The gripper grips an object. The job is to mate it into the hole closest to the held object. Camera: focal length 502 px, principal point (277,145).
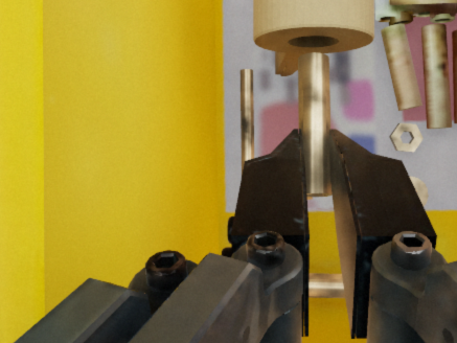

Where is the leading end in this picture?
(313,58)

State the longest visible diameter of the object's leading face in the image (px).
31 px

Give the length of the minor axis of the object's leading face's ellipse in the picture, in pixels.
12 px

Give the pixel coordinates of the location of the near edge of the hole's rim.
(313,35)

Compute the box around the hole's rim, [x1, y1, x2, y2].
[287, 35, 339, 47]

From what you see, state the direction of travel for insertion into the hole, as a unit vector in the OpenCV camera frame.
[0.00, -1.00, 0.02]

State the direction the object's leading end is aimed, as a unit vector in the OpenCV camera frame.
[0.00, -0.98, 0.21]

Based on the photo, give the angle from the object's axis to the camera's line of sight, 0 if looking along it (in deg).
68°

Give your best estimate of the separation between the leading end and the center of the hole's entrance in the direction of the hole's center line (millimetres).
3.0 mm

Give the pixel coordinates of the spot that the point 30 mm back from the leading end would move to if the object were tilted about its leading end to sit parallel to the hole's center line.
(314,169)

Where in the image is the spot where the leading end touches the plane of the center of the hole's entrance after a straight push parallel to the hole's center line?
(313,47)

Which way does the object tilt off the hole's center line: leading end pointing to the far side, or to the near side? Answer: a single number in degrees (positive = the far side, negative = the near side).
11

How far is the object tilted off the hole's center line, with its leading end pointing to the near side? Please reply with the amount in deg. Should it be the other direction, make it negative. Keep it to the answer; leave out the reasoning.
-11

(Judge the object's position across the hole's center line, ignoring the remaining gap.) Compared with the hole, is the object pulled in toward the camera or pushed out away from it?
Pushed out
